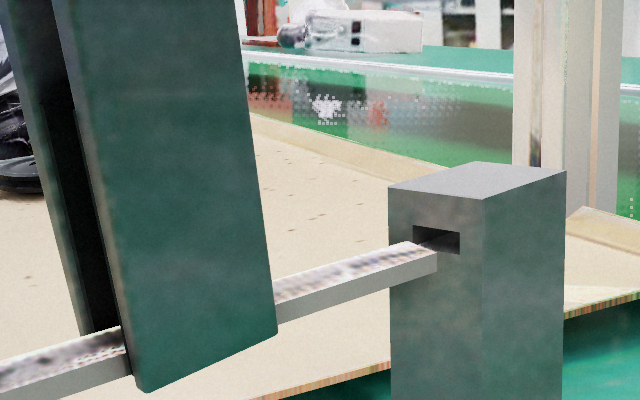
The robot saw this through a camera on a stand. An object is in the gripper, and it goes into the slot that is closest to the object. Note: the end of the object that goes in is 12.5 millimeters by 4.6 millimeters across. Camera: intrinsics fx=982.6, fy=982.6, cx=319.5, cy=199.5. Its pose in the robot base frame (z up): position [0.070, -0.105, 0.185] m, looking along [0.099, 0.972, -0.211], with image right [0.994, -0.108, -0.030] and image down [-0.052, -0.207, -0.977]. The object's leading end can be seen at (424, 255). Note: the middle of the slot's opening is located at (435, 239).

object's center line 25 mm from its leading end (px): (341, 280)
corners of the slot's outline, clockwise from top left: (412, 224), (459, 232), (459, 254), (412, 246)
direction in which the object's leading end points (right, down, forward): [0.80, -0.20, 0.57]
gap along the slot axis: 2.7 mm
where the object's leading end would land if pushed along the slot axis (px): (430, 252)
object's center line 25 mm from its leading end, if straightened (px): (358, 280)

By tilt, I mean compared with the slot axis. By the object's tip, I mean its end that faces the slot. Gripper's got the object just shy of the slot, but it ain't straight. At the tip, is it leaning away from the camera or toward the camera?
Toward

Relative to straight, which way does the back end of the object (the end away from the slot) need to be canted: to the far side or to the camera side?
Camera side

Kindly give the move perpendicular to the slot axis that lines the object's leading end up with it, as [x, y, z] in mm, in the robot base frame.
[1.0, -1.1, 3.4]

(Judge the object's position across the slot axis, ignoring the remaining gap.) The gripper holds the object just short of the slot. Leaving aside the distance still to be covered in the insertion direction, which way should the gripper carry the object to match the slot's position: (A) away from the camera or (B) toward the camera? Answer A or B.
B

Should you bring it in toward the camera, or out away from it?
In toward the camera

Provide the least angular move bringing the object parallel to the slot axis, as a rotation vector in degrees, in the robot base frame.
[-2, 2, 13]

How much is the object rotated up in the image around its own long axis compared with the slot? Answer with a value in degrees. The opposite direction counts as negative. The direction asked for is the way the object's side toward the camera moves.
-1

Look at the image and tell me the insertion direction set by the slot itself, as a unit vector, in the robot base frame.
[0.73, 0.69, 0.00]
